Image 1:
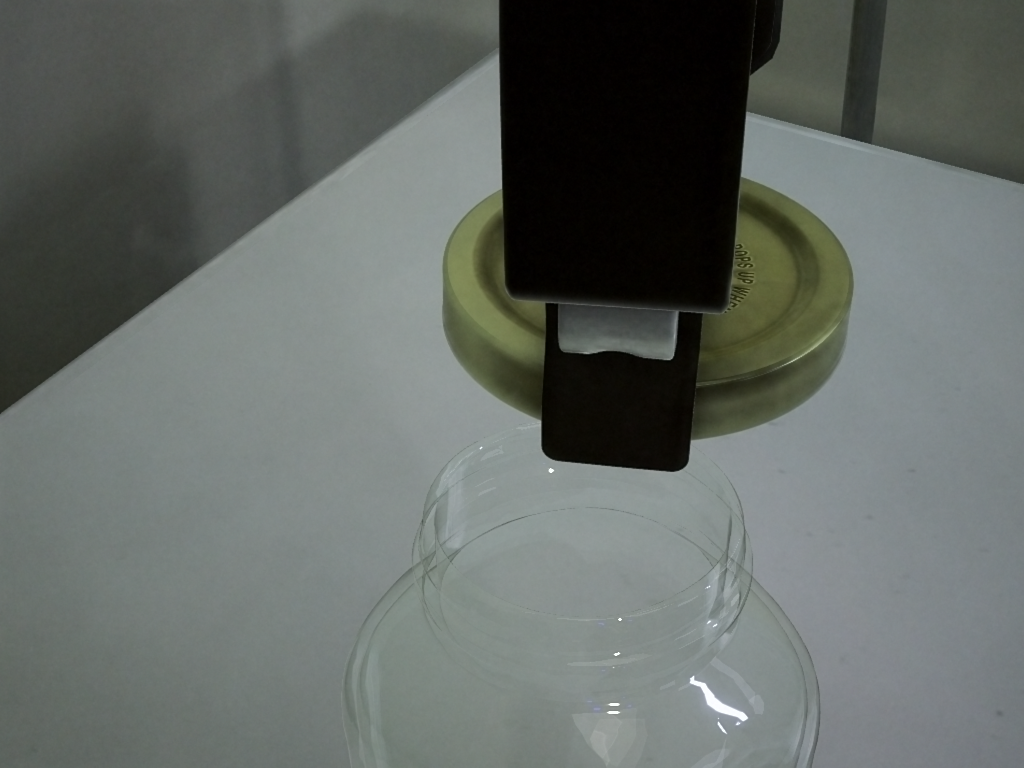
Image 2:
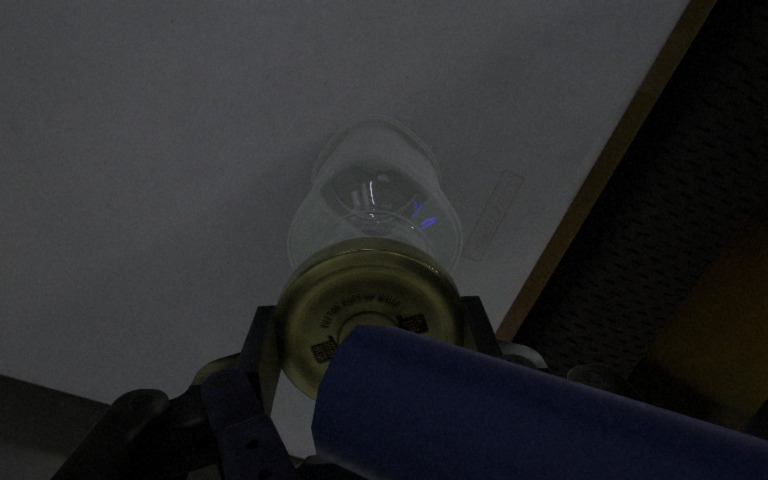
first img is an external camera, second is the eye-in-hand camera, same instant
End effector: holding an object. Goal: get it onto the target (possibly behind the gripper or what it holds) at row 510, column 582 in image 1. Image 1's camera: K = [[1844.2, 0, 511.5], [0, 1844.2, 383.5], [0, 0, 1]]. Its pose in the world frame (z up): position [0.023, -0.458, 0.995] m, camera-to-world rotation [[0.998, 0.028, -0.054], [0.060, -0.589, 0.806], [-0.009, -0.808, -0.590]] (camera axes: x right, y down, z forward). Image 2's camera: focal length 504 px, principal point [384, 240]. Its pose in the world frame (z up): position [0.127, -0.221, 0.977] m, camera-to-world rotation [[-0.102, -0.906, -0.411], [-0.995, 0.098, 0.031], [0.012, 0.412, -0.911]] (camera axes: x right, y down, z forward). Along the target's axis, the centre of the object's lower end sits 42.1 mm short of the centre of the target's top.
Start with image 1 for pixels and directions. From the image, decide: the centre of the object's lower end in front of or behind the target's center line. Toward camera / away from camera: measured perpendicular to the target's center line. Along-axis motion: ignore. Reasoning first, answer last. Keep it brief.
Image 1: leading end at [643, 316], target at [582, 510]
Image 2: leading end at [370, 321], target at [372, 285]
Let g be the gap along the axis, d the offset away from image 1's camera, and s the offset to the right in image 1
s ≈ 9.4 mm
In image 1 it looks 31.7 mm out along the axis: 0.77 g + 0.64 d - 0.01 s = 31.7
In image 2 it looks -0.6 mm across the axis (right is positive): -0.99 d - 0.13 s = -0.6
Solving: g = 41.8 mm, d = -0.6 mm
Answer: In front
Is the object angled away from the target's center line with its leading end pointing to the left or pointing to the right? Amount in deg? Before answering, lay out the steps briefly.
Leading end at [643, 316]
10 mm back along its center line: [647, 265]
If it were straight, that would be at [645, 265]
The difference has a component of 1.3 px to the right
At about 6.28 px/mm, that's 1.3 / 6.28 = 0.2 mm
Its back end leans asin(0.2 / 10) = 1° that way, so its leading end points to the left
Answer: 1° left
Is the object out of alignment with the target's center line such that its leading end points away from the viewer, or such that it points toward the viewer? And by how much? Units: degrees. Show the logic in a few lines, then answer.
If it were straight, the object would be seen about 56° from end-on
It's seen about 55° from end-on
Its back end leans 56 - 55 = 1° toward the viewer, so its leading end points away from the viewer
Answer: 1° away
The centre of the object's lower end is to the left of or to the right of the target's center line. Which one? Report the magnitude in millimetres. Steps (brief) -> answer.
Leading end at [643, 316], target at [582, 510]
Gap along the axis ≈ 42.1 mm
Pushed straight on, it lands at [635, 514]
Its miss has a component of 53.4 px to the right
Scale that way ≈ 5.67 px/mm
Offset = 53.4 / 5.67 = 9.4 mm
Answer: 9.4 mm right
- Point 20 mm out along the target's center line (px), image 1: [584, 420]
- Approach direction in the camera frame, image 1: [0.01, 0.81, 0.59]
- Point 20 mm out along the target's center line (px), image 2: [371, 310]
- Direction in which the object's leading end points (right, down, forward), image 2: [-0.03, -0.39, 0.92]
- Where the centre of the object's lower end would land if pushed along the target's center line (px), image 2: [371, 266]
